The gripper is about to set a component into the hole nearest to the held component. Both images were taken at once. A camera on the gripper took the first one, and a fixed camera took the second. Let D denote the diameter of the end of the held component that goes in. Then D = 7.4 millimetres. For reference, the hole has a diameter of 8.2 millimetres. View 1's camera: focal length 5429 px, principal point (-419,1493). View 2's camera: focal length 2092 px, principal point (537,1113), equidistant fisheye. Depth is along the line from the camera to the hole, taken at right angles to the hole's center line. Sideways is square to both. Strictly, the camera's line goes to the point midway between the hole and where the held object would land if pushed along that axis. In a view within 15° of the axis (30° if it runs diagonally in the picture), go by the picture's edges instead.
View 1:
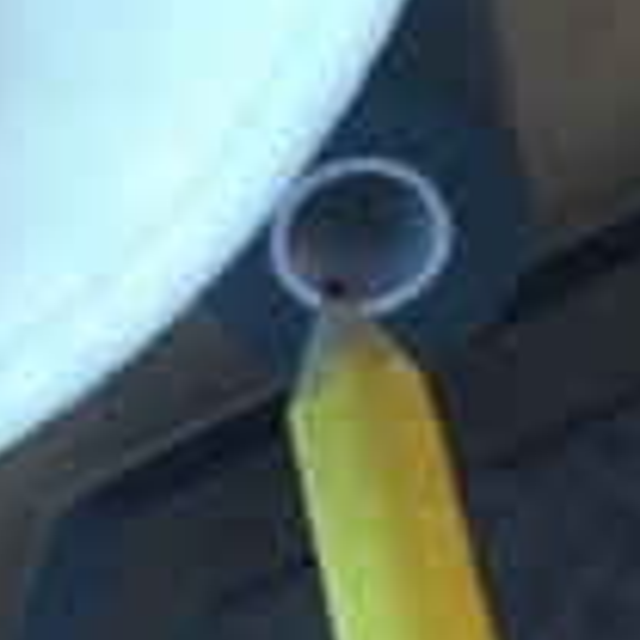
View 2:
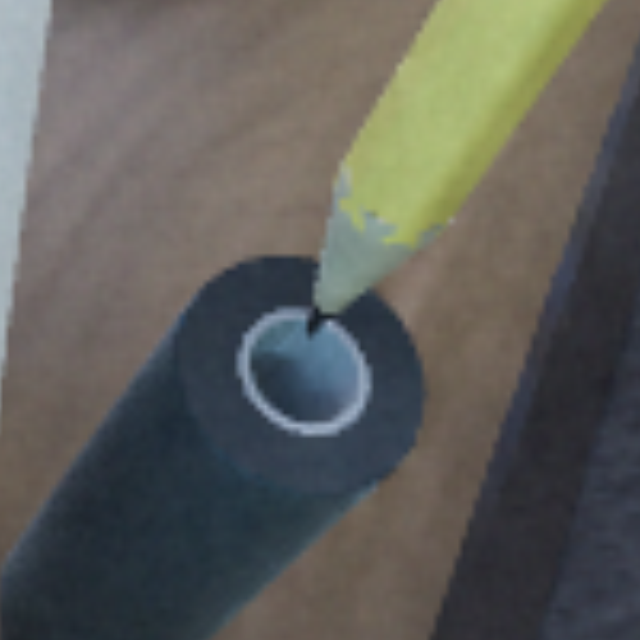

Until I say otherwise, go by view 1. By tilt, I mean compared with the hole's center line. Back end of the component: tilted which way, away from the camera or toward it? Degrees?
Toward the camera, 6.3°
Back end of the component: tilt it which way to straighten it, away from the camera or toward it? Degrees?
Away from the camera, 6.3°
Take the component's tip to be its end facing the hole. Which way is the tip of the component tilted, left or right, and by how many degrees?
Left, 3.0 degrees
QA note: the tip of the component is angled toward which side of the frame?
Left
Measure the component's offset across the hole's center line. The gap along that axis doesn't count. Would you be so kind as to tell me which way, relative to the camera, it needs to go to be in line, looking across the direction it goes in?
Away from the camera
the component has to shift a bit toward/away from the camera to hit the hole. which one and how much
away, 2 mm
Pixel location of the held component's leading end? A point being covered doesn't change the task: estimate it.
(330,282)
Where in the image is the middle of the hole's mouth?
(360,237)
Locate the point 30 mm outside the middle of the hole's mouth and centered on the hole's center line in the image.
(397,551)
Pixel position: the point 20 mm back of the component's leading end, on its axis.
(370,451)
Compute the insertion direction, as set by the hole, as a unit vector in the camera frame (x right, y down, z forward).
[0.04, -0.69, 0.72]
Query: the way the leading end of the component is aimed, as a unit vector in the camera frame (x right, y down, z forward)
[0.01, -0.61, 0.80]
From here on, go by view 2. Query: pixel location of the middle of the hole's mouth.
(304,371)
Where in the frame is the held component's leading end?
(308,333)
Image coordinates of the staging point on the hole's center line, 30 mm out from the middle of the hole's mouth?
(500,162)
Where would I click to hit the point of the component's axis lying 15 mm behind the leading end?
(388,205)
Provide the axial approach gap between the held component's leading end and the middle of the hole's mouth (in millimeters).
7
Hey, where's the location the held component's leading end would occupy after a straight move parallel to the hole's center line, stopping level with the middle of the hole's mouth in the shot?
(273,373)
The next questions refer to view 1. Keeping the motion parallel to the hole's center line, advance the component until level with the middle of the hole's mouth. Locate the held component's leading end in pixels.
(323,218)
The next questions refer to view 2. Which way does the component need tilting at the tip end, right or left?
Left
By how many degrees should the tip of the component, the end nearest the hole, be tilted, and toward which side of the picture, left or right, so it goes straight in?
6.3° to the left
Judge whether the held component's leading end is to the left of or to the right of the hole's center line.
Left
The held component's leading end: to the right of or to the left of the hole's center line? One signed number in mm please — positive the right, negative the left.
-2
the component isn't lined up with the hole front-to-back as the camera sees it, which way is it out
forward, toward the camera
